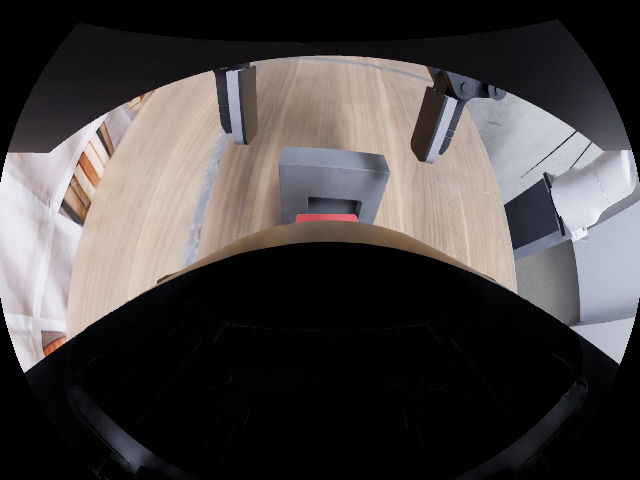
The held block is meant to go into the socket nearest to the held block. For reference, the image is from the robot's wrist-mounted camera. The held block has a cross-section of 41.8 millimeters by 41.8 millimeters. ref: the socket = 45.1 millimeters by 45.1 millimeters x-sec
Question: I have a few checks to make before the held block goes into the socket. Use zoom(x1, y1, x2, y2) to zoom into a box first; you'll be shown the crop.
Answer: zoom(260, 130, 380, 250)
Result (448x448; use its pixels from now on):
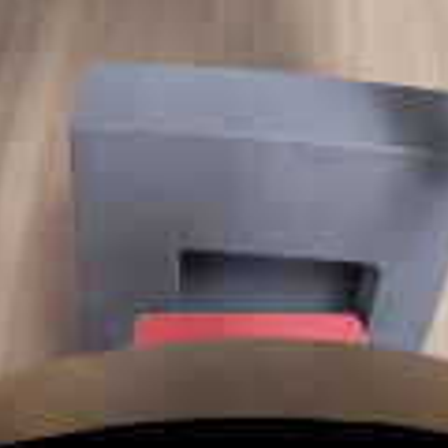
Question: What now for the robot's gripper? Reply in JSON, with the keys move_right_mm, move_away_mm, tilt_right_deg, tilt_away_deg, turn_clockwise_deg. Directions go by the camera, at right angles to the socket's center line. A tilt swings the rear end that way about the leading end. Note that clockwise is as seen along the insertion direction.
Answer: {"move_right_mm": 4.8, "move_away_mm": 12.8, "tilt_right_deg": -1, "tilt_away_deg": -4, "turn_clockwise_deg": 4}
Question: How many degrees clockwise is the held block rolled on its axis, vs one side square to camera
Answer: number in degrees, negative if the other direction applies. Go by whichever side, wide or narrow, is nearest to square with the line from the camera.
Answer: 1
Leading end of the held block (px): (248, 375)
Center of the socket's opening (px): (270, 329)
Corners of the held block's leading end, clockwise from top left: (138, 308), (359, 309), (338, 431), (155, 430)
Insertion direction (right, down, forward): [0.03, -0.78, 0.63]
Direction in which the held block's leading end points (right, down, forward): [0.02, -0.82, 0.57]
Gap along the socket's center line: 25.7 mm
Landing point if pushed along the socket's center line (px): (249, 288)
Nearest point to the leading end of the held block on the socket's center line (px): (271, 415)
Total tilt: 4°
